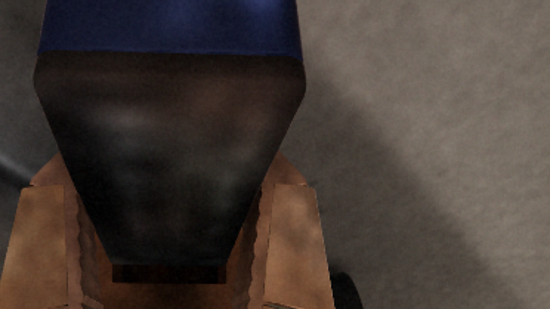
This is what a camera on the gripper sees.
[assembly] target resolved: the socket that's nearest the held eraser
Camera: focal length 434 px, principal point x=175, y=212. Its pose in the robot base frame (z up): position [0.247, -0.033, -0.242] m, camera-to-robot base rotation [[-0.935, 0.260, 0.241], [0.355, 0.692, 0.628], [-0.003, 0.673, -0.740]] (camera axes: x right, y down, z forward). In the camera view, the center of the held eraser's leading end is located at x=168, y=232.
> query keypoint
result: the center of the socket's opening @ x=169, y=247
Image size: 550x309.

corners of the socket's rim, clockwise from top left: x=115, y=212, x=225, y=214, x=226, y=284, x=111, y=282
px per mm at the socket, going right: 2.2
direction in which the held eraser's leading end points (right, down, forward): [-0.02, 0.38, 0.92]

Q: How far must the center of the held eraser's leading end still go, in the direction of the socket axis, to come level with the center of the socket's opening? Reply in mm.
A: Hard to tell from nearly end-on: roughly 1 to 22 mm. A look from the side would help.
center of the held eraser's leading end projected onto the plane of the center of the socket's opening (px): x=168, y=236

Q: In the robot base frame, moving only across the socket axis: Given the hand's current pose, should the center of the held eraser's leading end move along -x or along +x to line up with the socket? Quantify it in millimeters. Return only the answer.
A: +x, 0.6 mm

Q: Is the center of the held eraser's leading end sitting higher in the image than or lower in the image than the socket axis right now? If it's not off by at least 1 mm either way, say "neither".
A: higher

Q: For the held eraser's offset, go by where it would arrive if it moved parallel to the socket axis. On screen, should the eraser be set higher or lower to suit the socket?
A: lower

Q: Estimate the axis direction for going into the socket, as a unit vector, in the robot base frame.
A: [0.32, 0.80, -0.51]

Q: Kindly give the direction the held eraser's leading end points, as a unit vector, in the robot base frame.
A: [0.34, 0.84, -0.42]

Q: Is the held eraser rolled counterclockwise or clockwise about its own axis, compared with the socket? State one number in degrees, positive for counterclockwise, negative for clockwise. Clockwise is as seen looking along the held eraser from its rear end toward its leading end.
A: 0

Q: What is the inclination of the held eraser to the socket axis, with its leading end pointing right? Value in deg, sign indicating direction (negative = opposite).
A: -1

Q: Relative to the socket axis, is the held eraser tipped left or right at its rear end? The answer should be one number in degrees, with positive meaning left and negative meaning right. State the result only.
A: -1

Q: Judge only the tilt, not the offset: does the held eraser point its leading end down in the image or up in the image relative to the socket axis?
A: down
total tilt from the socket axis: 6°
